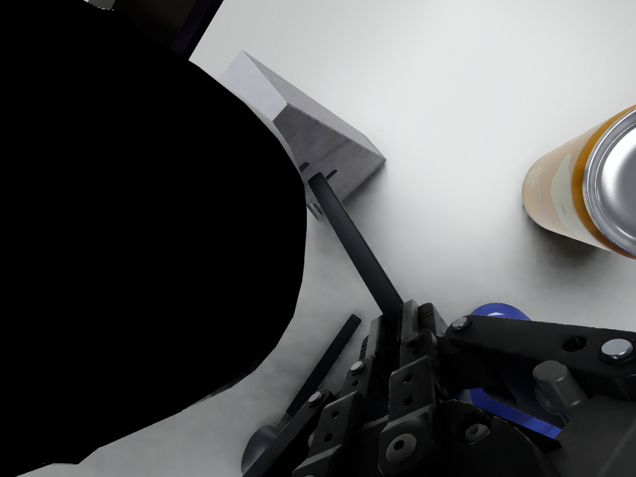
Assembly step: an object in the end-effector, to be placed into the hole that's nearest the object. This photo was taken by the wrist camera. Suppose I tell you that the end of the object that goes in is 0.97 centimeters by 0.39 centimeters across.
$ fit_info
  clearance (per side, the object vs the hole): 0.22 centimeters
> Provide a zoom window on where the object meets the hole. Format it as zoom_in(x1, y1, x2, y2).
zoom_in(260, 150, 370, 260)
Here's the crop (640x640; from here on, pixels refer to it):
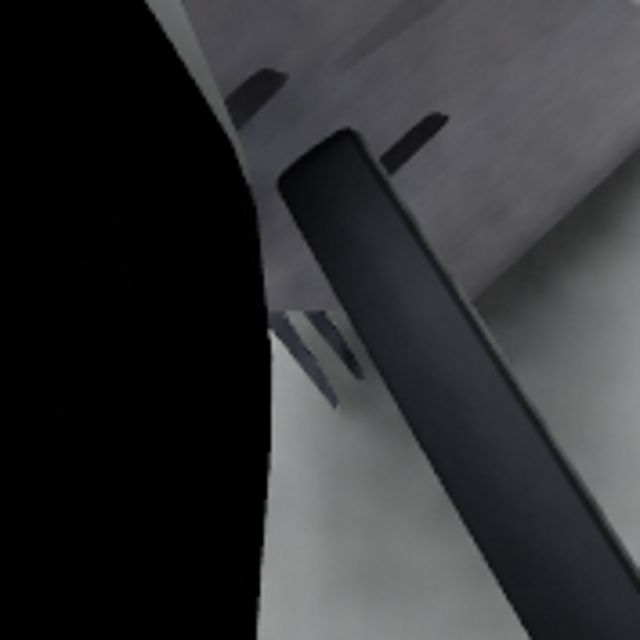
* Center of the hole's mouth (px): x=217, y=129
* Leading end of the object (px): x=312, y=149
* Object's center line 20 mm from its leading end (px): x=427, y=344
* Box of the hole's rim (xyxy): [150, 68, 287, 187]
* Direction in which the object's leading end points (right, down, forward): [-0.49, -0.85, 0.17]
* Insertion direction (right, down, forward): [-0.62, -0.77, 0.16]
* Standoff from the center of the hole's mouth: 0.0055 m
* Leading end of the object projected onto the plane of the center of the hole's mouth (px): x=272, y=102
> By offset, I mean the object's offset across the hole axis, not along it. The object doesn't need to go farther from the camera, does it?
No, it doesn't.
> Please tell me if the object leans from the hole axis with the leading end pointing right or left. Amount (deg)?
9° right
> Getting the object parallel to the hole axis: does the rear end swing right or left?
Right
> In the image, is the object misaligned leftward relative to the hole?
No
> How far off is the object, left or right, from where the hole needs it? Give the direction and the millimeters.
5.1 mm right
